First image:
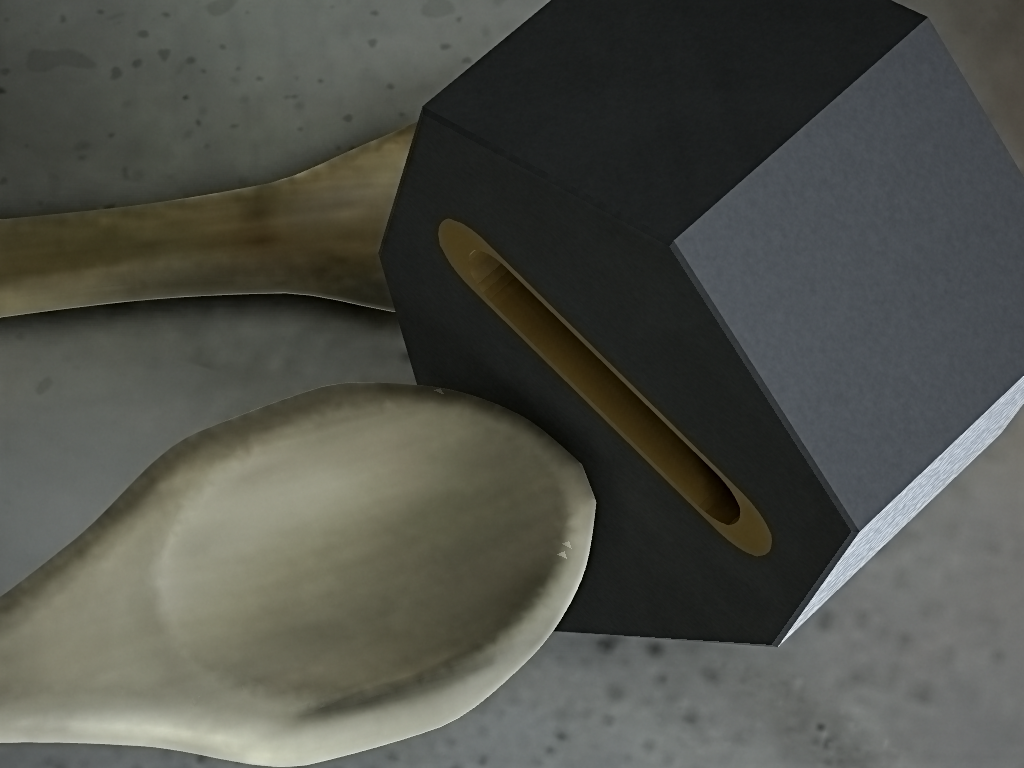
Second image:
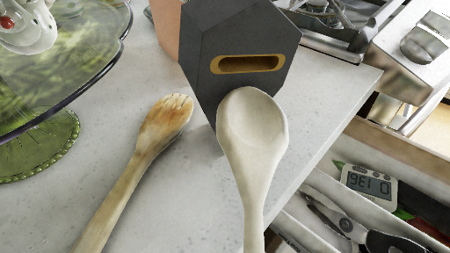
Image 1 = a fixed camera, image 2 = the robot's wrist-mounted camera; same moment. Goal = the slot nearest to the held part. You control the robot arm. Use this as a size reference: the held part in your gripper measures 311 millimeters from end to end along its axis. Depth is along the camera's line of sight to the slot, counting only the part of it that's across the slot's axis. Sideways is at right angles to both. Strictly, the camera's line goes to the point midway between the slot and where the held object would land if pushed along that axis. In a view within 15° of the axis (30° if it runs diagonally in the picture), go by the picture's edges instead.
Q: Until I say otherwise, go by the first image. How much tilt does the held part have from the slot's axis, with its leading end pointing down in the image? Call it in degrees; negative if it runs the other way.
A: +23
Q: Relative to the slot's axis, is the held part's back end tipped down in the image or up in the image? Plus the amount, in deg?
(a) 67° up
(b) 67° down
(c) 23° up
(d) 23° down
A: c
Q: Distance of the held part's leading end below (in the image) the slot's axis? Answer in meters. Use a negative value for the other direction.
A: +0.0094
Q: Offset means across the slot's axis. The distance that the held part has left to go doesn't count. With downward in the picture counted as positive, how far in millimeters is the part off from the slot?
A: +9.4 mm
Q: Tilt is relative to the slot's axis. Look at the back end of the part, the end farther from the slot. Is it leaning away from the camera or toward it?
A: Away
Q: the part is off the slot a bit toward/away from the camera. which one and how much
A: away, 21.0 mm
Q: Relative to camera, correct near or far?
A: Near
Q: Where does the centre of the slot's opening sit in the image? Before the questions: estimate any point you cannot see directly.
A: (602, 387)
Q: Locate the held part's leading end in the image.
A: (589, 484)
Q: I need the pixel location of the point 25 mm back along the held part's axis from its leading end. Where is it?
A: (432, 536)
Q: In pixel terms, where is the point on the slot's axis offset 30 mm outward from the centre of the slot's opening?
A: (457, 516)
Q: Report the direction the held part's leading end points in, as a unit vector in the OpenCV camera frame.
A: [0.94, -0.31, 0.16]
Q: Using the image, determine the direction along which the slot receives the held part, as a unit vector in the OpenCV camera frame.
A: [0.69, -0.61, 0.38]
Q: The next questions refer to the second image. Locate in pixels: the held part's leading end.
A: (251, 88)
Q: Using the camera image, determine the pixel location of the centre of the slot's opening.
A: (249, 63)
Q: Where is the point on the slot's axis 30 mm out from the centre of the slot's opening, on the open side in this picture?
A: (268, 84)
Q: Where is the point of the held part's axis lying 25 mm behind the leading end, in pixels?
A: (251, 109)
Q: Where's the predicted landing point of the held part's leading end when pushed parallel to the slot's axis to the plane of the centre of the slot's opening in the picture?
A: (249, 86)
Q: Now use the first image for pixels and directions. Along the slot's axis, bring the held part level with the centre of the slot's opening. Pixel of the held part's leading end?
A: (603, 471)
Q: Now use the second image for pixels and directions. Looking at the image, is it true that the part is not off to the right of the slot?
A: Yes
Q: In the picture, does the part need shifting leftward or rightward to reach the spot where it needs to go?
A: It needs shifting rightward.
